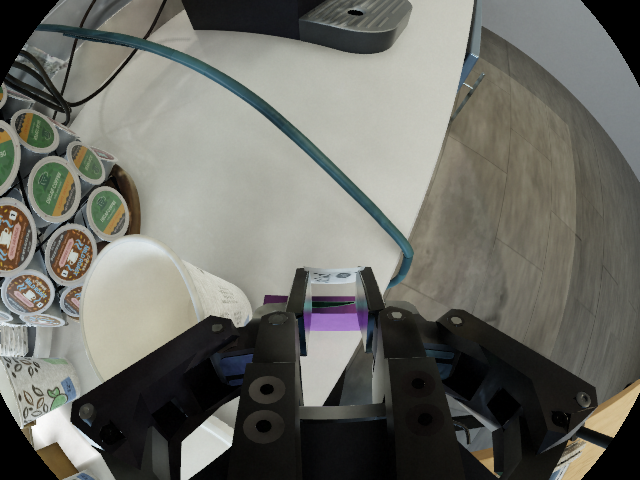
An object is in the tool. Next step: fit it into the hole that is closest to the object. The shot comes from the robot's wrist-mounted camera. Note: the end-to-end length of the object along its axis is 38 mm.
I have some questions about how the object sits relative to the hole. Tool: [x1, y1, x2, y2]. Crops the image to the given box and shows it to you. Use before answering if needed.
[260, 230, 400, 370]
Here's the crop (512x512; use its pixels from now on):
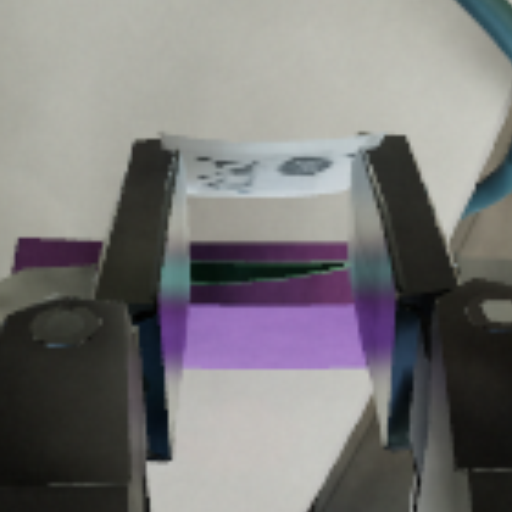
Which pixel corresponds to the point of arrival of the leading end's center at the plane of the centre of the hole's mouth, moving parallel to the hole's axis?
(261, 209)
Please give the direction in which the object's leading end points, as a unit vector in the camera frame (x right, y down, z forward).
[0.01, 0.34, 0.94]
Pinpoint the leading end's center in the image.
(261, 194)
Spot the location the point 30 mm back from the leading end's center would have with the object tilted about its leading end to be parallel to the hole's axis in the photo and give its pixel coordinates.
(265, 65)
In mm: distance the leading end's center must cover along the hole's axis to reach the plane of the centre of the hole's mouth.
4.2 mm
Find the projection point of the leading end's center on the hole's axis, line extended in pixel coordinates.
(255, 260)
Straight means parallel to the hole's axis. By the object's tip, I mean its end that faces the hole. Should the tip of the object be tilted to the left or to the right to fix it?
The tip should be tilted to the right.
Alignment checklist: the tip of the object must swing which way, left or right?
right
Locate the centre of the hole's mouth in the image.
(254, 273)
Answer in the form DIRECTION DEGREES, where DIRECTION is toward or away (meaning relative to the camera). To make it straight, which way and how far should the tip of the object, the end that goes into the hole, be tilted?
toward 24.1
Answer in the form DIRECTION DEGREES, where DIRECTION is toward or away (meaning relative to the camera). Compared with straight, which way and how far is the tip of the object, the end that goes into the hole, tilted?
away 24.1
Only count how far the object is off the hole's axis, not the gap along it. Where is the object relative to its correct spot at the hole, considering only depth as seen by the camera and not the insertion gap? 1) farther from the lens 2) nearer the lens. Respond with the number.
1
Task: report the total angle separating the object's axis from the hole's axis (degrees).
24.2 deg
